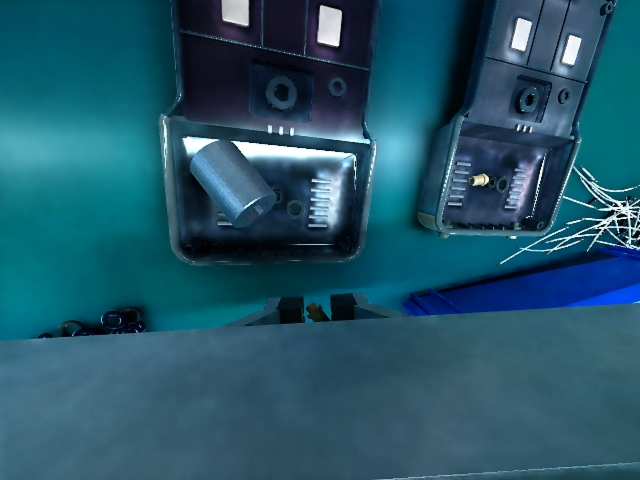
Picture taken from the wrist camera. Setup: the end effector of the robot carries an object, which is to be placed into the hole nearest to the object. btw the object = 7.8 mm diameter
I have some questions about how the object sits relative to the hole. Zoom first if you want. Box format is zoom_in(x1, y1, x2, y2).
zoom_in(190, 160, 360, 330)
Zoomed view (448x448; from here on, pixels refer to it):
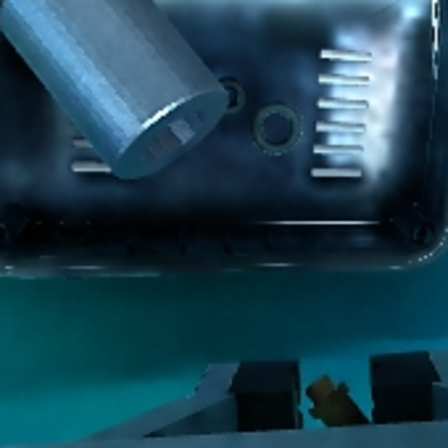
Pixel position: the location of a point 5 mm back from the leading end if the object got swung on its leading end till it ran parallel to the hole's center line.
(332, 405)
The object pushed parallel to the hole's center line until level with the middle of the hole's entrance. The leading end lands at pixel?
(152, 176)
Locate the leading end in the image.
(314, 381)
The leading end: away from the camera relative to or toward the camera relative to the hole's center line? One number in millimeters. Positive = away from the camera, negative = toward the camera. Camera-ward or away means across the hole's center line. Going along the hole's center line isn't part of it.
10
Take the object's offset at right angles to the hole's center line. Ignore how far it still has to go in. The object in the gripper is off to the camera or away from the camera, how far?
Away from the camera, 10 mm.
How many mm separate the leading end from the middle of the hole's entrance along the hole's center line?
45 mm
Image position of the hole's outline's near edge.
(167, 125)
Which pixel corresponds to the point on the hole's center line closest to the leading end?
(352, 358)
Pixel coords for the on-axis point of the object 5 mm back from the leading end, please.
(333, 405)
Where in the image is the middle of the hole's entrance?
(174, 136)
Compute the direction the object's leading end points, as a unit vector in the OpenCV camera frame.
[-0.64, -0.76, 0.13]
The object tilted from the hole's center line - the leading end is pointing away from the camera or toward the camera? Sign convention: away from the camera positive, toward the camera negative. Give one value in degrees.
3.3
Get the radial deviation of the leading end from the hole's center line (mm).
12 mm
